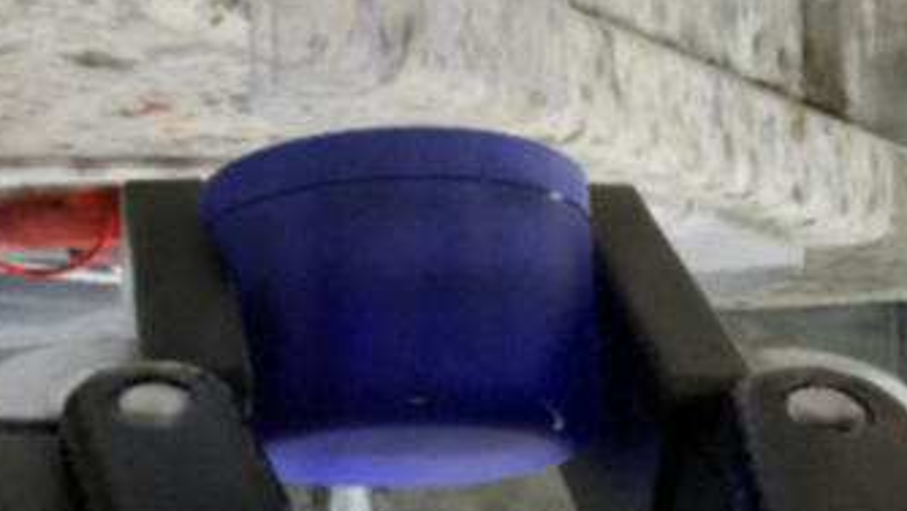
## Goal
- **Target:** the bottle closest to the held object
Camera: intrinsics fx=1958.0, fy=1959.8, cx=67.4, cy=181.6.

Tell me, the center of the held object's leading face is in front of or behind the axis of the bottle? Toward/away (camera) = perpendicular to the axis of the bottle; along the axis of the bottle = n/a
Behind
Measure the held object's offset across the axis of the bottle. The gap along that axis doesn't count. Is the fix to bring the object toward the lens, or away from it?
Toward the lens, 4.6 mm.
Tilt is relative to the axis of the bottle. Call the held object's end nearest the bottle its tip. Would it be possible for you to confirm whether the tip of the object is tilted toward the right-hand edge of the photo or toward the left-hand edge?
It is tilted toward the left-hand edge.
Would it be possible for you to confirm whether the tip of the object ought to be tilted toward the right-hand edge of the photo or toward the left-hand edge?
It ought to be tilted toward the right-hand edge.
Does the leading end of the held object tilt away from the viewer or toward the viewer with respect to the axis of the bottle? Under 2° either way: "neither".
Away
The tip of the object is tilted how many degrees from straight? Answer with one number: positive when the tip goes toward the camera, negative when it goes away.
-9.0°
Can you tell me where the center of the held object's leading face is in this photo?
(389, 191)
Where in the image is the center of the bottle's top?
(407, 104)
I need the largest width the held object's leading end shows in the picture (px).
387
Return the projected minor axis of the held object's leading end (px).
122
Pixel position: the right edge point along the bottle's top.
(571, 102)
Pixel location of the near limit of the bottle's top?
(407, 68)
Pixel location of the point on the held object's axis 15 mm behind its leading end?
(398, 371)
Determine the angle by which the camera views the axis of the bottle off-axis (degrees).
78.0
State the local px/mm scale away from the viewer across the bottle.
2.6
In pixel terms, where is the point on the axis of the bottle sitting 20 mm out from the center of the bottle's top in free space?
(408, 355)
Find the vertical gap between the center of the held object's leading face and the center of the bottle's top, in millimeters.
6.3
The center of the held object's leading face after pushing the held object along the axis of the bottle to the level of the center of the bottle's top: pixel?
(389, 116)
